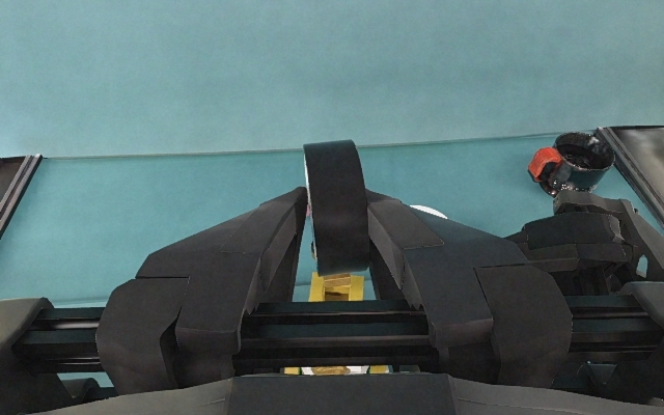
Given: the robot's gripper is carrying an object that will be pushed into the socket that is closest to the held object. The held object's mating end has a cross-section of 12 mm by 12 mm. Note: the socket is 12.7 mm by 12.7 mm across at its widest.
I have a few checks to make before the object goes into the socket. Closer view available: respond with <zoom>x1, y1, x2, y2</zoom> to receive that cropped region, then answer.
<zoom>270, 210, 390, 330</zoom>
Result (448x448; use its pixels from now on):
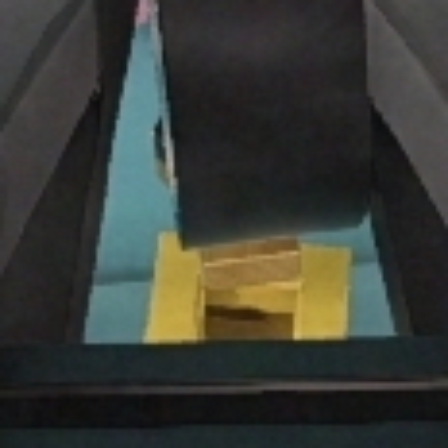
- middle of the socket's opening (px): (246, 324)
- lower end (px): (245, 252)
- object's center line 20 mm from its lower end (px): (243, 163)
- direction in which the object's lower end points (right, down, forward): [0.02, 0.65, 0.76]
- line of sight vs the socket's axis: 27 deg
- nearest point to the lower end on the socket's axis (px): (247, 280)
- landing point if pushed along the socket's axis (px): (244, 297)
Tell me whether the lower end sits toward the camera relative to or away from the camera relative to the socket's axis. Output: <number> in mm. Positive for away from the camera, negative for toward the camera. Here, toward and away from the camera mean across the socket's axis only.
4.0
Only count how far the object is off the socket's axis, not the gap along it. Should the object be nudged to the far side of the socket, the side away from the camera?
No
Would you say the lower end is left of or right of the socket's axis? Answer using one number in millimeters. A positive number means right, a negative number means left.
-0.3
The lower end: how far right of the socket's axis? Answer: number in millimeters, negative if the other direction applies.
-0.3
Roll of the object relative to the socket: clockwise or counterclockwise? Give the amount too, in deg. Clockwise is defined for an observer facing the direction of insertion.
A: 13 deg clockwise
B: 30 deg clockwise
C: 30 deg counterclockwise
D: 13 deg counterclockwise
D
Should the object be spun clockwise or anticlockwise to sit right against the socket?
clockwise
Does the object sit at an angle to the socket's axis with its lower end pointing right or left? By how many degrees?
1 deg right
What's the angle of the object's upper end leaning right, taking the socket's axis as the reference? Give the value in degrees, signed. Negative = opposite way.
-1
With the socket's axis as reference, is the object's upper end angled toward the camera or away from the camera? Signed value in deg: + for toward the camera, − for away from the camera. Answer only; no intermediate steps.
-1
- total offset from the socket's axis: 4.0 mm
